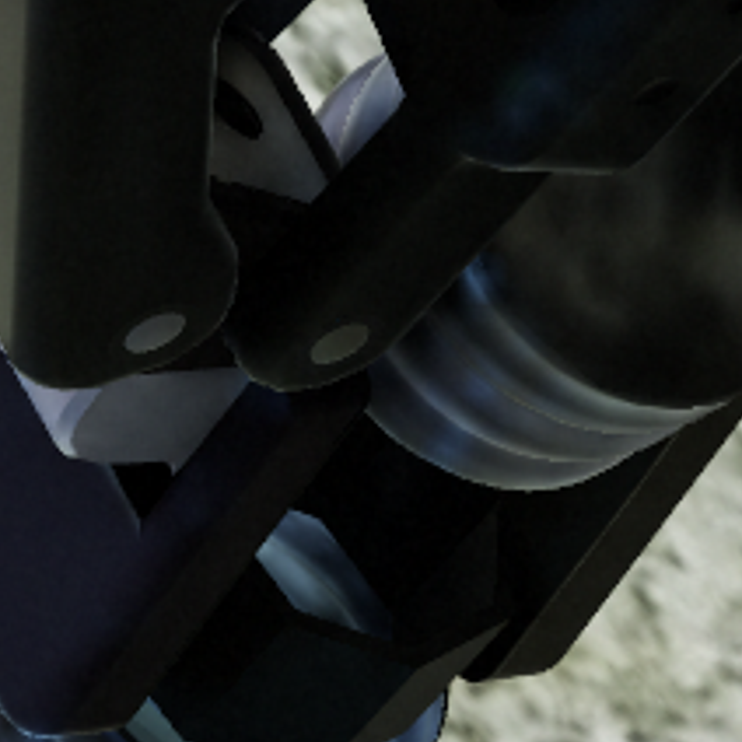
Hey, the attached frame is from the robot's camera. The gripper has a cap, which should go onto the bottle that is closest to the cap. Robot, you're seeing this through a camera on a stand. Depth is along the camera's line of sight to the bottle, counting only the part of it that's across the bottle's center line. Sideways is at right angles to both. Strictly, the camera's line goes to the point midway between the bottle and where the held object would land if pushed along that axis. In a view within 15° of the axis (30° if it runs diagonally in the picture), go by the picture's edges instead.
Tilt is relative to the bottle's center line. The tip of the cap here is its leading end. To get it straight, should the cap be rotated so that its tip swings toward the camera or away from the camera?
Toward the camera
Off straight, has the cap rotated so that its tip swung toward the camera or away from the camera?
Away from the camera
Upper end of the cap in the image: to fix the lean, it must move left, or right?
left
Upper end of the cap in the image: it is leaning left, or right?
right
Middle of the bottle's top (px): [361, 503]
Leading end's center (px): [479, 269]
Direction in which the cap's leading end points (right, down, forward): [-0.57, 0.29, 0.77]
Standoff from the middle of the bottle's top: 0.0245 m
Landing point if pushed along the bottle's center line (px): [300, 471]
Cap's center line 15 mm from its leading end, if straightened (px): [593, 141]
